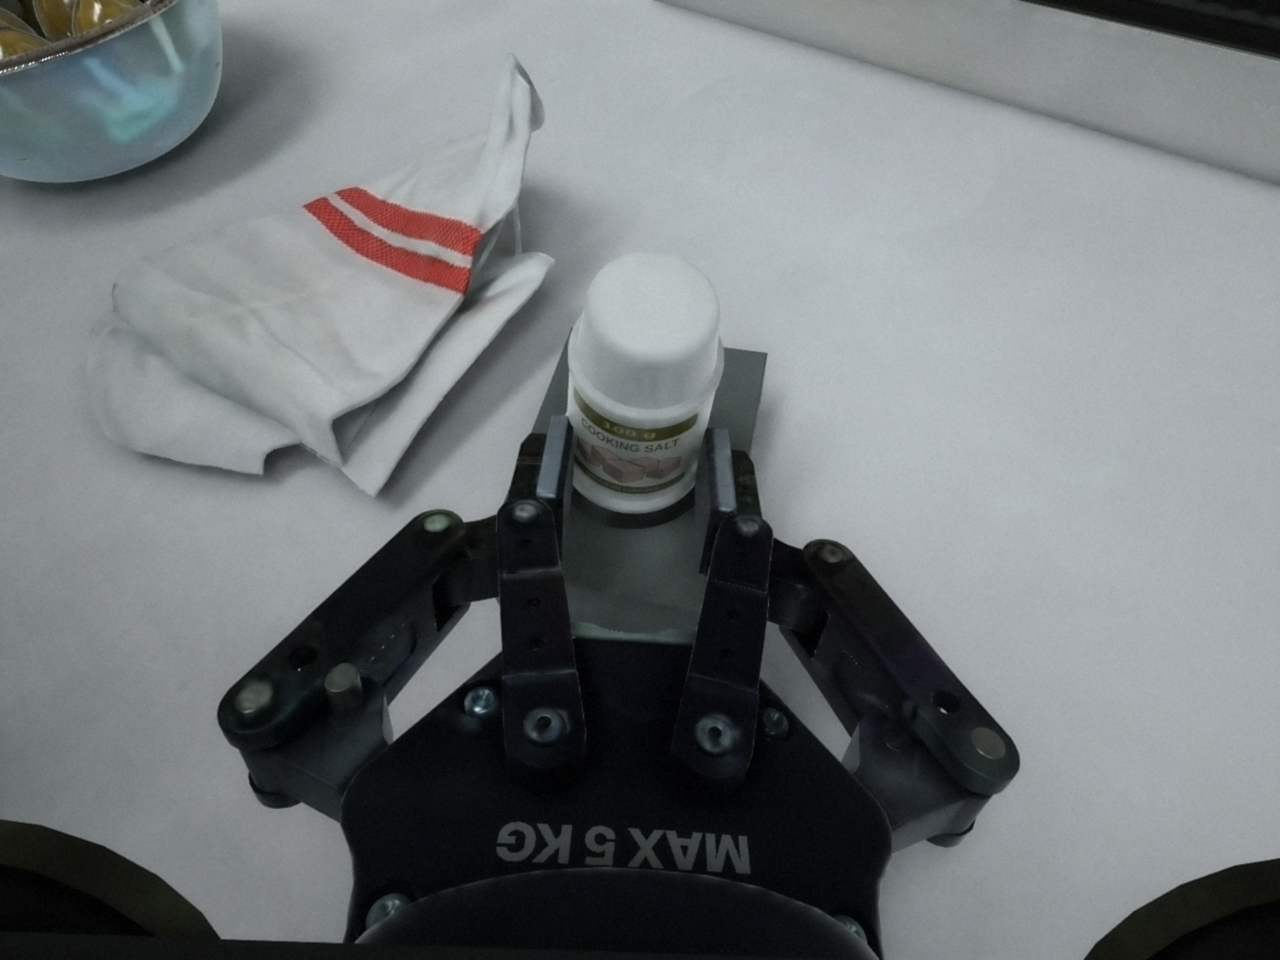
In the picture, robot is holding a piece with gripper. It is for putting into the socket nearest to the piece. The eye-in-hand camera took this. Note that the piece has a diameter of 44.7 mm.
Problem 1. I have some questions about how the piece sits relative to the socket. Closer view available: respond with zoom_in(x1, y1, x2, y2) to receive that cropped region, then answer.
zoom_in(400, 190, 860, 650)
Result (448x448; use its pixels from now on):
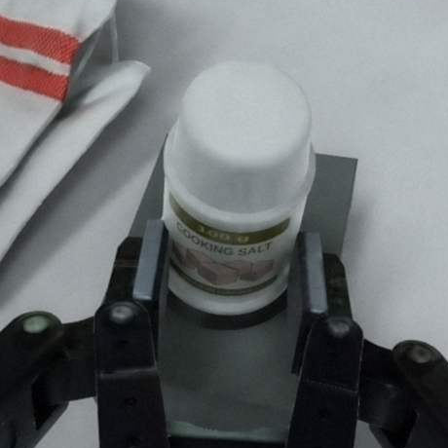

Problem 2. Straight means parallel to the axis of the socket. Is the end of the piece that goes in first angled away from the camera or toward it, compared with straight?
away

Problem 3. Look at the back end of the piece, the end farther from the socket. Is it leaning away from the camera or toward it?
Toward it
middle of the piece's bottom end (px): (227,249)
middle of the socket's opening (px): (229,263)
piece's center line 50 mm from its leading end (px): (240,156)
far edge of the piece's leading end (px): (221,188)
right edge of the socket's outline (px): (304,256)
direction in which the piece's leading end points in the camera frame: [-0.07, 0.41, 0.91]
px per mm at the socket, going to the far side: 2.6
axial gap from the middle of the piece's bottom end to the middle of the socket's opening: 9 mm
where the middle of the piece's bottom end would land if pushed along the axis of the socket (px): (228,265)
